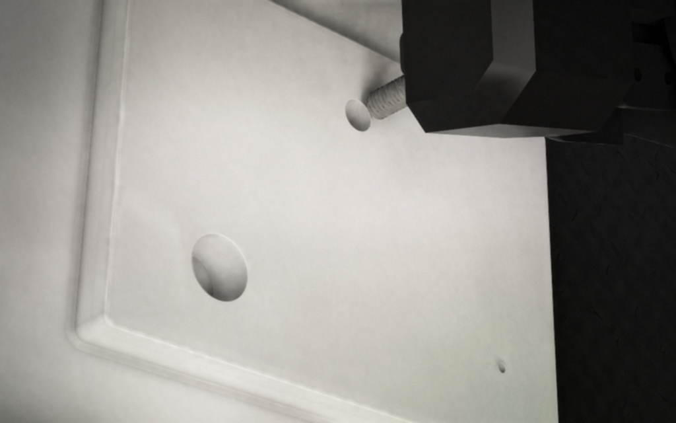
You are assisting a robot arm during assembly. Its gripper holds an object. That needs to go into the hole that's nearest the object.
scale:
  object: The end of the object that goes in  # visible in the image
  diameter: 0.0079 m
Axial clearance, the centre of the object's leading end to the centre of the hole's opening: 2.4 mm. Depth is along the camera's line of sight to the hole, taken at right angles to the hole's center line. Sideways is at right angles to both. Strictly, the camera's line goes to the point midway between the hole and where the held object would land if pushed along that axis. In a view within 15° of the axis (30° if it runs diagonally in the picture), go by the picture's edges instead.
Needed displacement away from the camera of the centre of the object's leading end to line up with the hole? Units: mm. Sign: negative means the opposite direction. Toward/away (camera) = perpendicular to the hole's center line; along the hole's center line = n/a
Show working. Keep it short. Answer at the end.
Leading end at [376, 106], hole at [358, 115]
Gap along the axis ≈ 2.4 mm
Pushed straight in, it lands at [369, 109]
Its miss has a component of 12.9 px further from the camera
Scale that way ≈ 2.4 px/mm
Offset = 12.9 / 2.4 = 5.4 mm
Answer: -5.4
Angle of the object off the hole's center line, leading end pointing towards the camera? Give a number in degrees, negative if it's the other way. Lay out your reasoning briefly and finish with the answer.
Leading end at [376, 106]
10 mm back along its center line: [402, 92]
If it were straight, that would be at [401, 92]
The difference has a component of 1.2 px further from the camera
At about 2.37 px/mm, that's 1.2 / 2.37 = 0.5 mm
Its tail end leans asin(0.5 / 10) = 3° that way, so its leading end points nearer to the camera
Answer: +3
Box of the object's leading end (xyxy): [365, 92, 386, 119]
